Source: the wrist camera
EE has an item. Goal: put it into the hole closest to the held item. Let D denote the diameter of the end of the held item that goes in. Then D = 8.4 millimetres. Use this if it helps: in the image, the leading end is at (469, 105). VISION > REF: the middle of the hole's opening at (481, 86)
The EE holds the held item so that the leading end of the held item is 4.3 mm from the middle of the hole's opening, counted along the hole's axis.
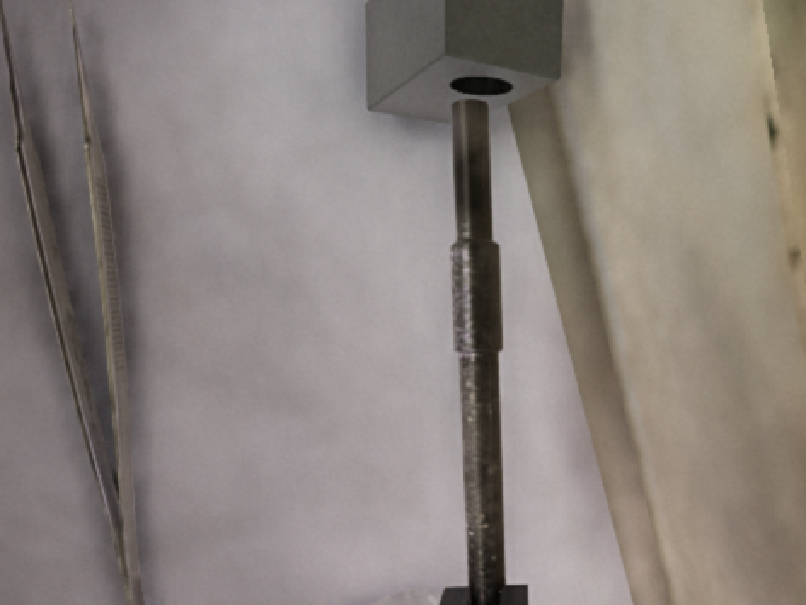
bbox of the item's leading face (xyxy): [450, 98, 488, 111]
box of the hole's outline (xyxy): [449, 76, 512, 95]
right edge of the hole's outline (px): (513, 87)
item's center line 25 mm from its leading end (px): (473, 223)
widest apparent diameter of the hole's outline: 64 px
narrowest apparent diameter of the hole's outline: 19 px
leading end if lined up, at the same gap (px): (480, 107)
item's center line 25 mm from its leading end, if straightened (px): (468, 224)
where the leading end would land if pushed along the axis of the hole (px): (470, 83)
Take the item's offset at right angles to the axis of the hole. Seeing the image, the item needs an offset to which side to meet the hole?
The right
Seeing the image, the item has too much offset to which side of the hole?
The left
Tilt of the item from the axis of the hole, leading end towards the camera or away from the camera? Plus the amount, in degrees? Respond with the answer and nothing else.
4 deg away
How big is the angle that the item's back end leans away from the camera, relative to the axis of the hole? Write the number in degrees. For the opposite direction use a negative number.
-4
